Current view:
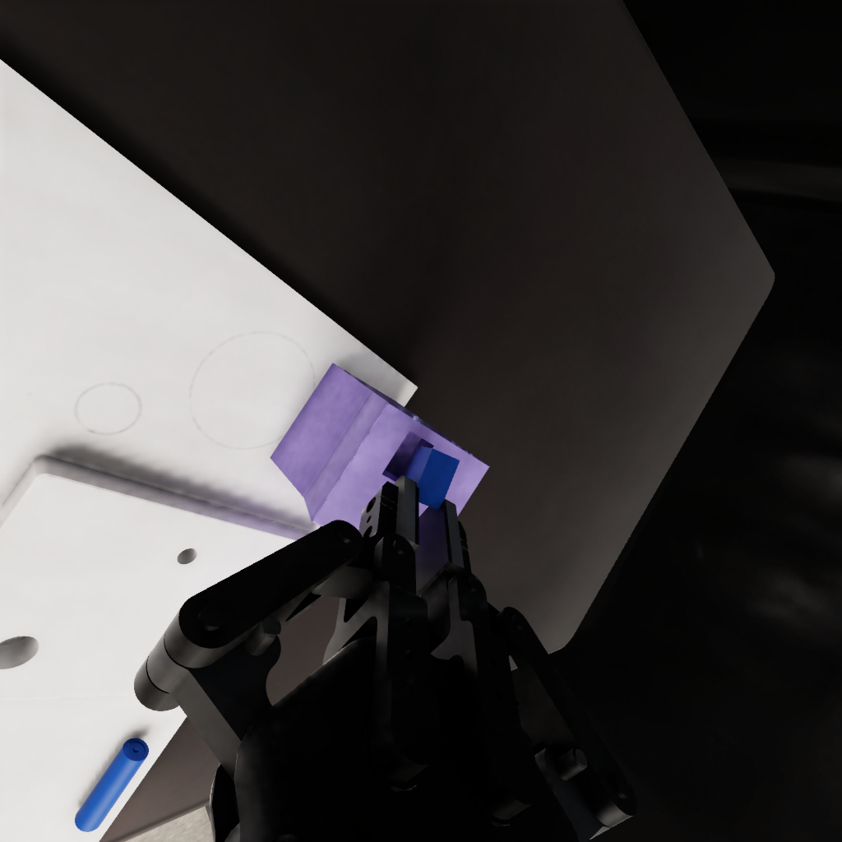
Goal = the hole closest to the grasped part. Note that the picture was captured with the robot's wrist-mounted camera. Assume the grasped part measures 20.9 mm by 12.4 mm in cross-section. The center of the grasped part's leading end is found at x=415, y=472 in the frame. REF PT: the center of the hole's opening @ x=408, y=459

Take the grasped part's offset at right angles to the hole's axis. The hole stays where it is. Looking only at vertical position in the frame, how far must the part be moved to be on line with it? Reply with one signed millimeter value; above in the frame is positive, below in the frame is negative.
+4.2 mm
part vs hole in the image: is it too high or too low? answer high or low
low
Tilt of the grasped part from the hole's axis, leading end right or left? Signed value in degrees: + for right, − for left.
1
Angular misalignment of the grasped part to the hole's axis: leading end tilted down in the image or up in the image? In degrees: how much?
12 degrees down
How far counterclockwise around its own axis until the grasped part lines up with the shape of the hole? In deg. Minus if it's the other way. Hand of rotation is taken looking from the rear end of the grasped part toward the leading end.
-7
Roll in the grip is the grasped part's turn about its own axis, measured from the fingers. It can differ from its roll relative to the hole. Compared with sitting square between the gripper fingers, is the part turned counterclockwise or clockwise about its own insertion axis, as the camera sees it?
Counterclockwise
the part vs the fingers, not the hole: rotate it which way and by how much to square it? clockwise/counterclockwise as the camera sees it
clockwise, 7°
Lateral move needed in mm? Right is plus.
-1.6 mm
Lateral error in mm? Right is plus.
1.6 mm
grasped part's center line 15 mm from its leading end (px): x=426, y=476
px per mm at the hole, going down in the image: 2.2
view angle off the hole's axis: 26 degrees
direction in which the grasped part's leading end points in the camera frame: [-0.32, -0.01, 0.95]
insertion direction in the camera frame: [-0.34, -0.23, 0.91]
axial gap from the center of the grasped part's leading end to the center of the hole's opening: 4.9 mm
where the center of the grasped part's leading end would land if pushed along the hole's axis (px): x=411, y=468
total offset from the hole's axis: 4.5 mm
